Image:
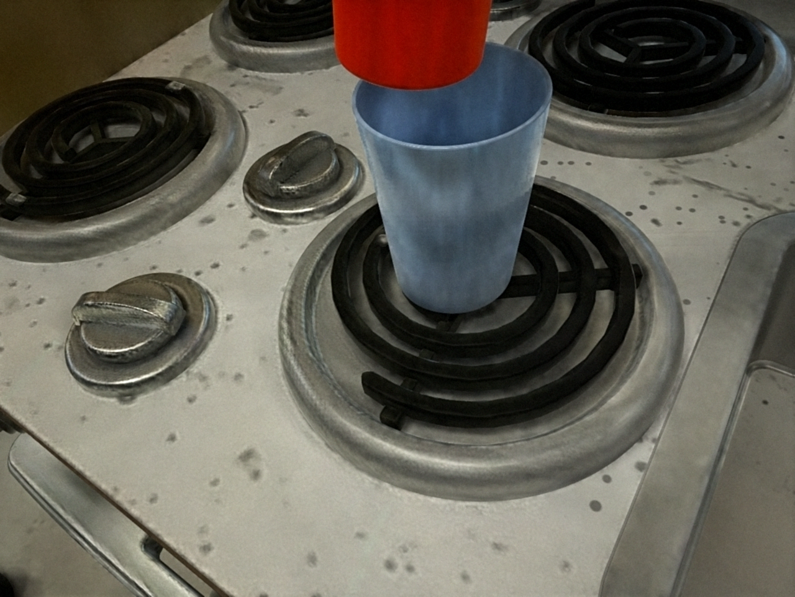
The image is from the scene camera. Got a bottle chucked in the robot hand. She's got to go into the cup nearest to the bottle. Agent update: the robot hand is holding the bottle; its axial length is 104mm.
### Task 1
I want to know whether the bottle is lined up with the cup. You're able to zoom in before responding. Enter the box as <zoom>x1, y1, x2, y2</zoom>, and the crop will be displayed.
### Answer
<zoom>200, 0, 640, 440</zoom>
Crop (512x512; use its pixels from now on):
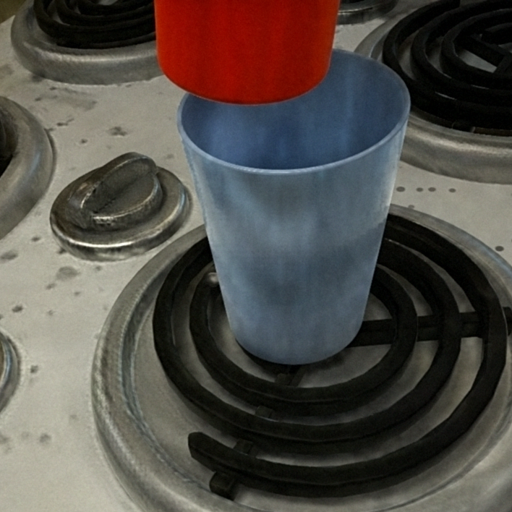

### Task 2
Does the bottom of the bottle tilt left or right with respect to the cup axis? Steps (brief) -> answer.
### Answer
Bottom at (243, 64)
10 mm back along its center line: (246, 11)
If it were straight, that would be at (237, 11)
The difference has a component of 8.4 px right
At about 5.46 px/mm, that's 8.4 / 5.46 = 1.5 mm
Its upper end leans asin(1.5 / 10) = 9° that way, so its bottom points left
So: Left

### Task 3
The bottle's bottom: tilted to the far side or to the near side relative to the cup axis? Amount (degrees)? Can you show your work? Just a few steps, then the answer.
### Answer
If it were straight, the bottle would be seen about 63° from end-on
It's seen about 63° from end-on
Its upper end leans 63 - 63 = 0°
So: 0 deg
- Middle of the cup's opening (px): (291, 103)
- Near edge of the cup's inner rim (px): (299, 170)
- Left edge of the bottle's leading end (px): (158, 61)
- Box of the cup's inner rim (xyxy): [183, 49, 404, 170]
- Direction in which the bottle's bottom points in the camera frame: [-0.04, 0.64, 0.76]
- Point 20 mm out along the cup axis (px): (286, 4)
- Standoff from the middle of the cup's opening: 10.6 mm
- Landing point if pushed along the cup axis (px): (248, 113)
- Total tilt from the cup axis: 9 deg
